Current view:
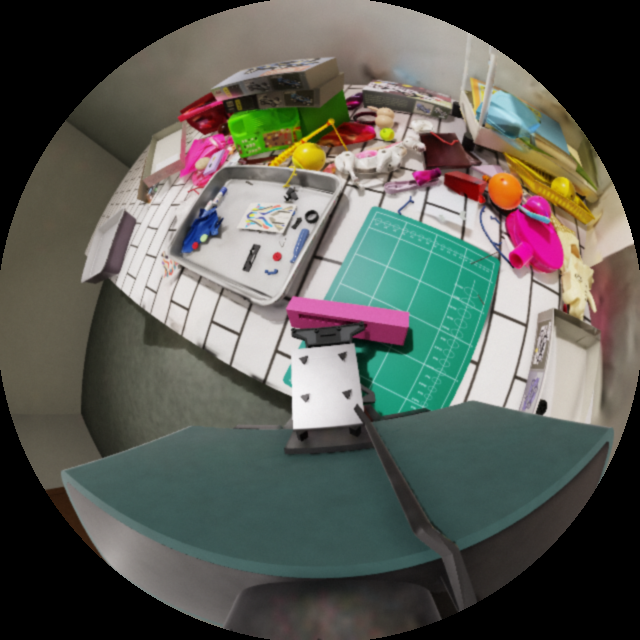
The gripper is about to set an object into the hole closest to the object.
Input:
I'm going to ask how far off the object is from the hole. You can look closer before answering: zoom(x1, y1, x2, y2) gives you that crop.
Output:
zoom(290, 270, 410, 390)
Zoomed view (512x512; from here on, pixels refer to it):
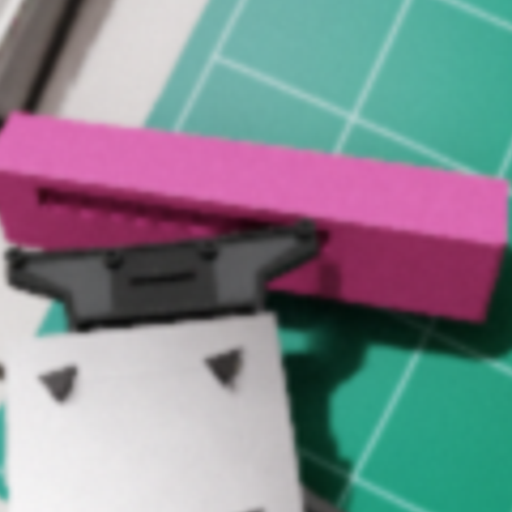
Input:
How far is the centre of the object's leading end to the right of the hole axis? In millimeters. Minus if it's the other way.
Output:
-2.7
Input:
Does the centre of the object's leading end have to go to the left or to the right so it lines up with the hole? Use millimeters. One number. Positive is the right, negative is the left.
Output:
2.7
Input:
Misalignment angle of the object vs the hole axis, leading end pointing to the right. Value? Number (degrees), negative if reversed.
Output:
-18.5
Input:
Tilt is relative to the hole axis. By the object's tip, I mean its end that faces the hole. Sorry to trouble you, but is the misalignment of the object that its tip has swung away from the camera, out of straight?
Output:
Yes
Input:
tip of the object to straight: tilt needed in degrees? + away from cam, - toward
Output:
-5.3°
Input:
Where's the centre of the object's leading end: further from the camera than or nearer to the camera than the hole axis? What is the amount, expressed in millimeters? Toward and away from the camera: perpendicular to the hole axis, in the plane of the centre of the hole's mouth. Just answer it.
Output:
9.5 mm nearer
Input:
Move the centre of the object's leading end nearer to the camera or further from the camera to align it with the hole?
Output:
further
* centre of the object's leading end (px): [159, 239]
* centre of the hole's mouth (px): [178, 219]
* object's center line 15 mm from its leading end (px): [163, 286]
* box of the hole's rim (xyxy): [34, 186, 329, 254]
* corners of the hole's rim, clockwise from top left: [34, 186], [329, 230], [327, 254], [40, 208]
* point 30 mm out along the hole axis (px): [146, 306]
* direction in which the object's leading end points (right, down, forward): [-0.04, -0.74, 0.67]
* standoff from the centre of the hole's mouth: 15.9 mm
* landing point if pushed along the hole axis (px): [176, 194]
